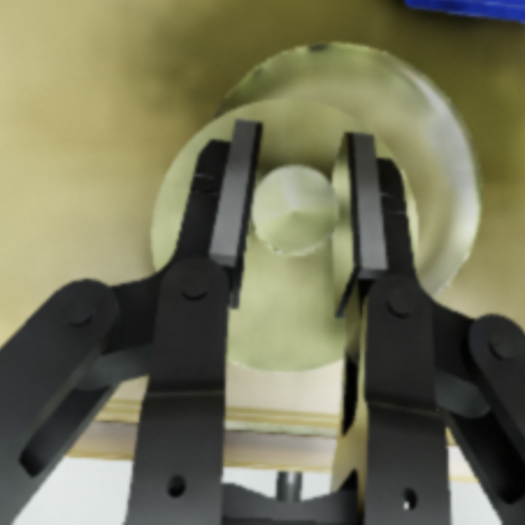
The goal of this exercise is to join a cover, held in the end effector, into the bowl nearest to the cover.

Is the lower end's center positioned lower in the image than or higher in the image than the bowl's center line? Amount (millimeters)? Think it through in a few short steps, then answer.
Lower end at (288, 224), bowl at (342, 172)
Gap along the axis ≈ 9.2 mm
Pushed straight in, it lands at (284, 228)
Its miss has a component of 58.1 px toward the bottom of the picture
Scale that way ≈ 3.3 px/mm
Offset = 58.1 / 3.3 = 17.6 mm
Answer: Lower, 17.6 mm
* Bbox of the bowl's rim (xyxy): [208, 51, 470, 316]
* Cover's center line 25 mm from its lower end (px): (294, 210)
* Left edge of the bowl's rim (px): (206, 167)
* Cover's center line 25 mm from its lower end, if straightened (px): (298, 209)
